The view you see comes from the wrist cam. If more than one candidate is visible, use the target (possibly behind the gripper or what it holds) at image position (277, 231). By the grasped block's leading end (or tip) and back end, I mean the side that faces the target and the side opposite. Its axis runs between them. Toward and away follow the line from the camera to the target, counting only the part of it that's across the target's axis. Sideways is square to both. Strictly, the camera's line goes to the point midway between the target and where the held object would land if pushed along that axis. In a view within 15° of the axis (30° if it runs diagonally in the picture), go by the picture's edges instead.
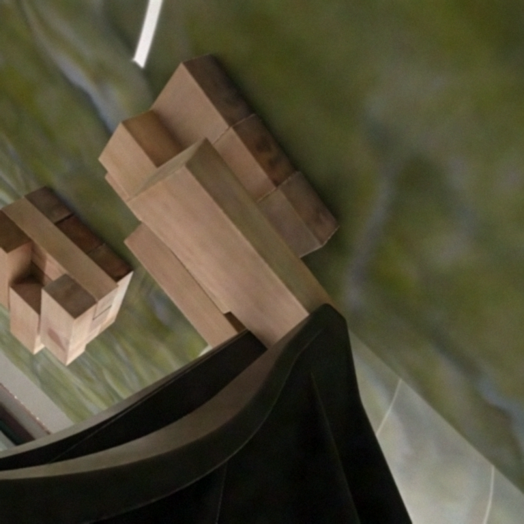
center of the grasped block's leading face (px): (254, 249)
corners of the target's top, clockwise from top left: (235, 217), (279, 186), (323, 247), (275, 270)
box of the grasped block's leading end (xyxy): [148, 135, 344, 328]
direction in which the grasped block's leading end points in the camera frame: [0.25, -0.67, 0.70]
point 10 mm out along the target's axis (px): (262, 246)
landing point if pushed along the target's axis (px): (278, 226)
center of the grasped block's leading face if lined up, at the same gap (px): (253, 255)
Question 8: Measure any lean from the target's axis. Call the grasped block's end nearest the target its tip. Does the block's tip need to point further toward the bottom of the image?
Yes
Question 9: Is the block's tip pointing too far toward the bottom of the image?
No
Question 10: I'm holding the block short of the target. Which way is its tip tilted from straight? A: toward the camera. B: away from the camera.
B
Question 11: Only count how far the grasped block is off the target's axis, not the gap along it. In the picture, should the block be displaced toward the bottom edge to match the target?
Yes
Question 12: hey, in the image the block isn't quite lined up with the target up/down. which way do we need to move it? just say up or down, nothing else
down
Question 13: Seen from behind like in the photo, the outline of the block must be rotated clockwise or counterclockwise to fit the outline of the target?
counterclockwise
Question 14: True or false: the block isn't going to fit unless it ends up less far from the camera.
False
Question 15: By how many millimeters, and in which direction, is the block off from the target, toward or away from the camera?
2 mm toward the camera
